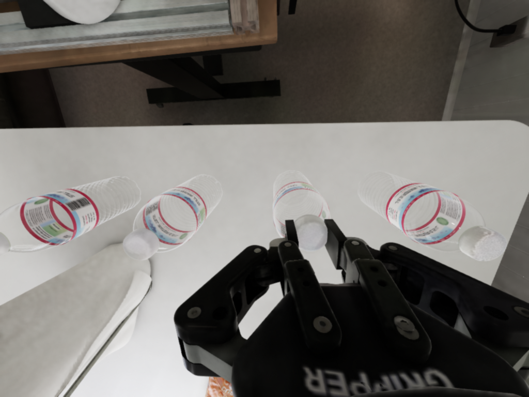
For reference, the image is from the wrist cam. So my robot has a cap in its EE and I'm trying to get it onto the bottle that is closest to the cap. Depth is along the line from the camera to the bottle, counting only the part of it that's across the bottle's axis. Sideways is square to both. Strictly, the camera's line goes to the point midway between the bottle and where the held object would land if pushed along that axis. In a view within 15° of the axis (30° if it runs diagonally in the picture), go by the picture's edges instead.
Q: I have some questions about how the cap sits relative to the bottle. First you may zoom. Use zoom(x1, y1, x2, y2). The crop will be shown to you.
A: zoom(250, 170, 350, 270)
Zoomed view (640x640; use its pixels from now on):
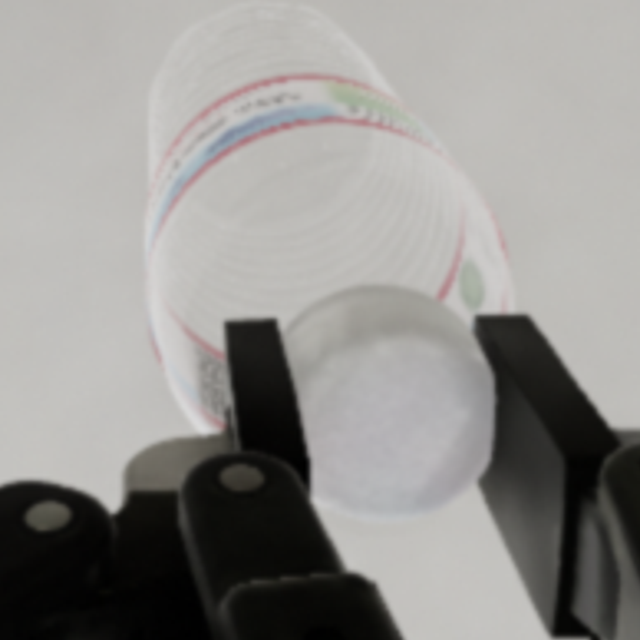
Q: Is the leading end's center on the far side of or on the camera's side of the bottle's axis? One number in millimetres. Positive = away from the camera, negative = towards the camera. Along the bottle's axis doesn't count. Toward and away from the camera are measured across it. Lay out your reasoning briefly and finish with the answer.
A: Leading end at [374, 384], bottle at [384, 466]
Gap along the axis ≈ 1.7 mm
Pushed straight on, it lands at [371, 378]
Its miss has a component of 87.3 px towards the camera
Scale that way ≈ 6.73 px/mm
Offset = 87.3 / 6.73 = 13.0 mm
Final answer: -13.0
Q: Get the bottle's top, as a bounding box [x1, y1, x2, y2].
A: [300, 391, 469, 538]
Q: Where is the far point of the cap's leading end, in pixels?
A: [406, 476]
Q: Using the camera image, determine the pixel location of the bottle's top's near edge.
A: [358, 395]
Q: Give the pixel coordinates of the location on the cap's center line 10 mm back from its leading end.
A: [386, 420]
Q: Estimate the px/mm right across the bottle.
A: 7.5
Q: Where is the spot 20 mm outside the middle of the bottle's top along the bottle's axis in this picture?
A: [414, 554]
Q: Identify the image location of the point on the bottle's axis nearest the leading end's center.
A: [386, 473]
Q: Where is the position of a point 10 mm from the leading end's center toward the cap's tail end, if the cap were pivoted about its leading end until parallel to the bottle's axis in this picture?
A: [388, 422]
